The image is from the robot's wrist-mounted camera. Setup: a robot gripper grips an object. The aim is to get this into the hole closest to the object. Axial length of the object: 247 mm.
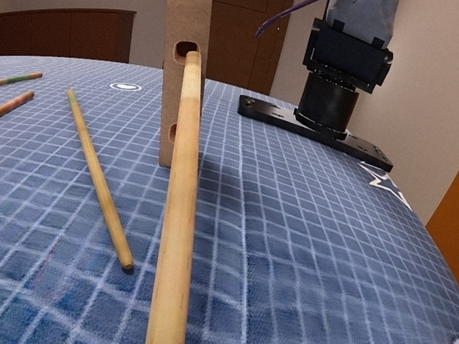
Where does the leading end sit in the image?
(193, 56)

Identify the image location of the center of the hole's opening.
(186, 52)

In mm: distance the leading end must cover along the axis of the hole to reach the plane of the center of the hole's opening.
Hard to tell from nearly end-on: about 13 to 31 mm. A side view would help.

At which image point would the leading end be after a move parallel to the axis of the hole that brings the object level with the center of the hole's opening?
(193, 52)

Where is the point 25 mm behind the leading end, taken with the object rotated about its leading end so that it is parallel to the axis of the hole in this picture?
(194, 62)

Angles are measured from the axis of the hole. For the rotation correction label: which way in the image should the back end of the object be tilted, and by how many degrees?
Right, 2°

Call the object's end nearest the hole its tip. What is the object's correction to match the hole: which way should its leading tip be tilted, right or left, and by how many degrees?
Left, 2 degrees

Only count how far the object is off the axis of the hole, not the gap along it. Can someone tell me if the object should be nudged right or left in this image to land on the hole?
It should be nudged left.

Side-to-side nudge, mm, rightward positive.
-3.3 mm

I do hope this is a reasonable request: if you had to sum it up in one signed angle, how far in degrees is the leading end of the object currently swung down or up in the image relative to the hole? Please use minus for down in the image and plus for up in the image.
+13°
